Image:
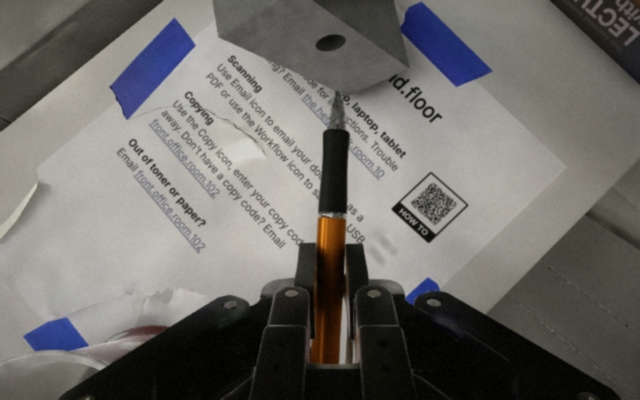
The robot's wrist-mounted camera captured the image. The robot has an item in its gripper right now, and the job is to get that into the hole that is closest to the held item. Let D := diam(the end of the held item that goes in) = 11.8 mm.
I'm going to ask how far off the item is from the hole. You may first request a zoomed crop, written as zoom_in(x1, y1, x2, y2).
zoom_in(230, 0, 450, 220)
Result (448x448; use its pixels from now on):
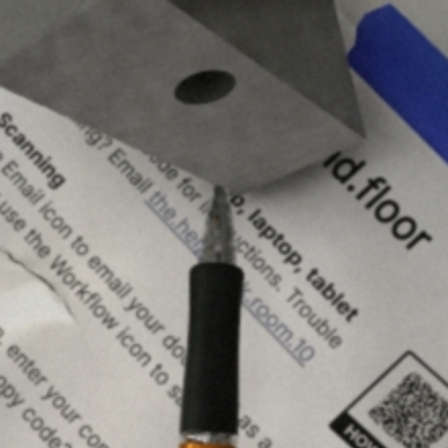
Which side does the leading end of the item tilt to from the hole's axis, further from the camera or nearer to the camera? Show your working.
If it were straight, the item would be seen about 67° from end-on
It's seen about 70° from end-on
Its back end leans 70 - 67 = 3° further from the camera, so its leading end points nearer to the camera
Answer: Nearer
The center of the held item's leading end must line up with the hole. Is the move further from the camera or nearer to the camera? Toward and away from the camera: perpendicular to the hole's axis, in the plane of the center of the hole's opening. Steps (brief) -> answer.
Leading end at [221, 186], hole at [205, 88]
Gap along the axis ≈ 28.0 mm
Pushed straight in, it lands at [196, 69]
Its miss has a component of 20.1 px nearer to the camera
Scale that way ≈ 2.33 px/mm
Offset = 20.1 / 2.33 = 8.6 mm
Answer: Further
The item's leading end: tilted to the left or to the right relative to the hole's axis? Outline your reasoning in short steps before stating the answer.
Leading end at [221, 186]
50 mm back along its center line: [209, 419]
If it were straight, that would be at [268, 413]
The difference has a component of 59.1 px to the left
At about 4.87 px/mm, that's 59.1 / 4.87 = 12.1 mm
Its back end leans asin(12.1 / 50) = 14° that way, so its leading end points to the right
Answer: Right
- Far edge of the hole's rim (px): [208, 103]
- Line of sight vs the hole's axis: 61 deg
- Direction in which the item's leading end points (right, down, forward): [0.05, -0.99, 0.12]
